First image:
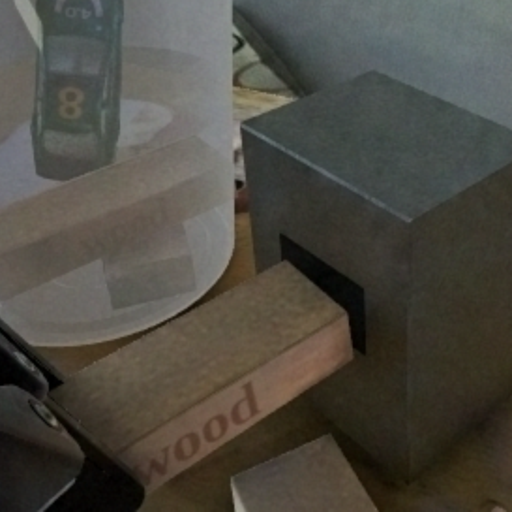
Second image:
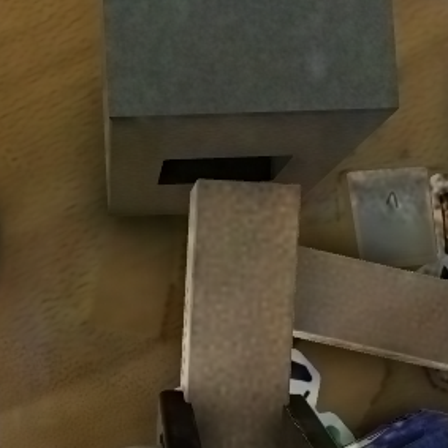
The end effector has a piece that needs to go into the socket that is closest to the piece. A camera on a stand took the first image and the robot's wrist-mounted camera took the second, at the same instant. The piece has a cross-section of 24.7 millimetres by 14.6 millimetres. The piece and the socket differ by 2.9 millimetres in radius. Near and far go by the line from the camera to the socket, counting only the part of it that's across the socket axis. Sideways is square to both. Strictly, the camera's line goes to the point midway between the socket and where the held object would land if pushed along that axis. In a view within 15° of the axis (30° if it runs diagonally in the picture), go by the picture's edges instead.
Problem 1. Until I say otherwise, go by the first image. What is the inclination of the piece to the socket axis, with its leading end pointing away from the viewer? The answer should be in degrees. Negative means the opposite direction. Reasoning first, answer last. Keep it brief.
If it were straight, the piece would be seen about 62° from end-on
It's seen about 69° from end-on
Its tail end leans 69 - 62 = 7° away from the viewer, so its leading end points toward the viewer
Final answer: -7
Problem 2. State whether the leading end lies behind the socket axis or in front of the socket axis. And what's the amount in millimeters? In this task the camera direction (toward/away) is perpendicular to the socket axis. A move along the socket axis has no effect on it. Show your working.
The first image: leading end at x=319, y=307, socket at x=321, y=292
The second image: leading end at x=243, y=187, socket at x=221, y=170
Let g be the gap along the axis, d the offset away from the first image's camera, and s the offset downward in the first image
s ≈ 2.7 mm
In the first image it looks 2.1 mm out along the axis: 0.88 g + 0.47 d = 2.1
In the second image it looks 5.1 mm across the axis (right is positive): -0.81 d + 0.59 s = 5.1
Solving: g = 4.7 mm, d = -4.3 mm
Final answer: In front, 4.3 mm
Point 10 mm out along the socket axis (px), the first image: x=288, y=313
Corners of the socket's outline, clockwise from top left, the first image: x=278, y=231, x=364, y=288, x=366, y=356, x=284, y=296
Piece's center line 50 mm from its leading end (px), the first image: x=109, y=432
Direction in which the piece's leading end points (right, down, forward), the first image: [0.75, -0.38, 0.54]
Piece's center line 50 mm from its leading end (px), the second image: x=232, y=390
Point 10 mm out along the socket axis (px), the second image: x=224, y=210
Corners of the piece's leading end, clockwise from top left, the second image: x=196, y=178, x=302, y=183, x=286, y=195, x=190, y=190
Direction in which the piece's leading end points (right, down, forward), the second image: [0.05, -1.00, -0.04]
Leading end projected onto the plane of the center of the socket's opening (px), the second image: x=242, y=168
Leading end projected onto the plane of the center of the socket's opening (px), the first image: x=335, y=298
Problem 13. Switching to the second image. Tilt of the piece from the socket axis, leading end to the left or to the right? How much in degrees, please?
Right, 6°
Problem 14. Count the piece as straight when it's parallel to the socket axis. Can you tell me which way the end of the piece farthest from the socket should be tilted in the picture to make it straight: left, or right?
Right
